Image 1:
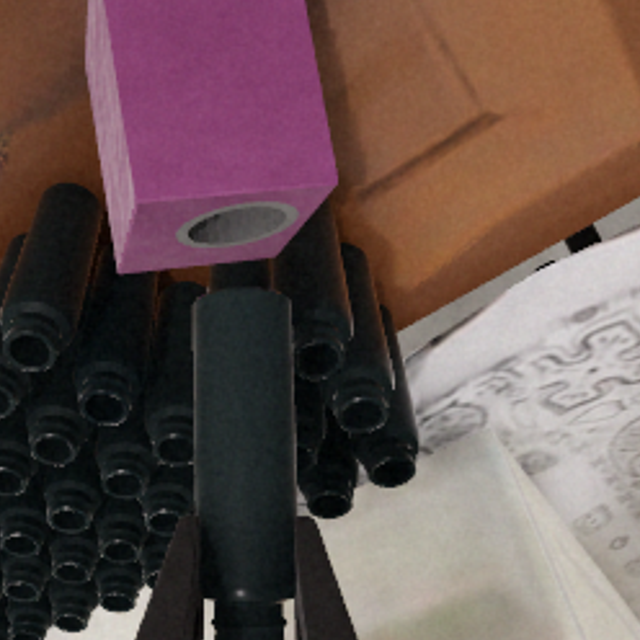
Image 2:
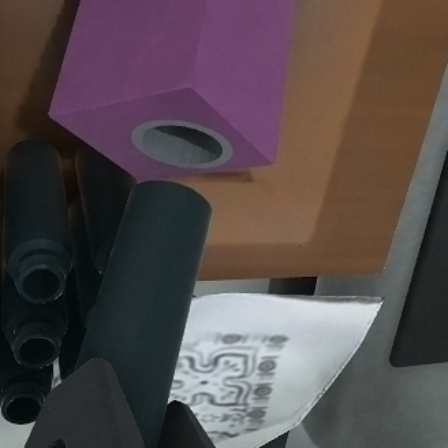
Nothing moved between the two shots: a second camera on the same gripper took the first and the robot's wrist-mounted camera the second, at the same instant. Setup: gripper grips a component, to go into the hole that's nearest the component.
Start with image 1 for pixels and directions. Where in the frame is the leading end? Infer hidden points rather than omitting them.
[241, 300]

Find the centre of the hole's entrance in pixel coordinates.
[237, 226]

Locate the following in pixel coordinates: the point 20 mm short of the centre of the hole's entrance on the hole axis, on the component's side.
[254, 325]

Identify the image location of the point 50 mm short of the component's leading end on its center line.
[247, 566]

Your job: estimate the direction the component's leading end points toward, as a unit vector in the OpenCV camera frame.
[-0.01, -0.99, 0.15]

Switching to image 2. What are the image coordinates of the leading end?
[171, 201]

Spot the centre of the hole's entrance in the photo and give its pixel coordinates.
[181, 145]

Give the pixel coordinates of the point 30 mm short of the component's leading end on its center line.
[136, 328]

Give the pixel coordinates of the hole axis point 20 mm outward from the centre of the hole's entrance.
[166, 225]

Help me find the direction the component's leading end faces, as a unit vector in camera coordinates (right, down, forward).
[0.26, -0.80, 0.54]

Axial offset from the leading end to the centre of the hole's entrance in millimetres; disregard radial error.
15.2 mm

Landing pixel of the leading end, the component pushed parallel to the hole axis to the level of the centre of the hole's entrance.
[182, 140]

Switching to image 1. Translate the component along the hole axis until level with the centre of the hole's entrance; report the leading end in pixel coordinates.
[228, 224]

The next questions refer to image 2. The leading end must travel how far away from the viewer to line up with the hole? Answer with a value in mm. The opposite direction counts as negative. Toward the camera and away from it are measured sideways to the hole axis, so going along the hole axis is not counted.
+2.7

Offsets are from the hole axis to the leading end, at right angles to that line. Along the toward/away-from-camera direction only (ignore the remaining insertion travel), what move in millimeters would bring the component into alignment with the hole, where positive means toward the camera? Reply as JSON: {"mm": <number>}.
{"mm": -2.7}

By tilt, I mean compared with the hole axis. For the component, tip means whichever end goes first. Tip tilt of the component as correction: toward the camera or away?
As correction, the tip should be tilted 7.8° toward the camera.

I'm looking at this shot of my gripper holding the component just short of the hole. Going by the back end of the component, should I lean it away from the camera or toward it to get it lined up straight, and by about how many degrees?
Away from the camera, 7.8°

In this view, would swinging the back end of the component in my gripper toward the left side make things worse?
Yes

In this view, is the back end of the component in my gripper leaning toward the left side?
Yes
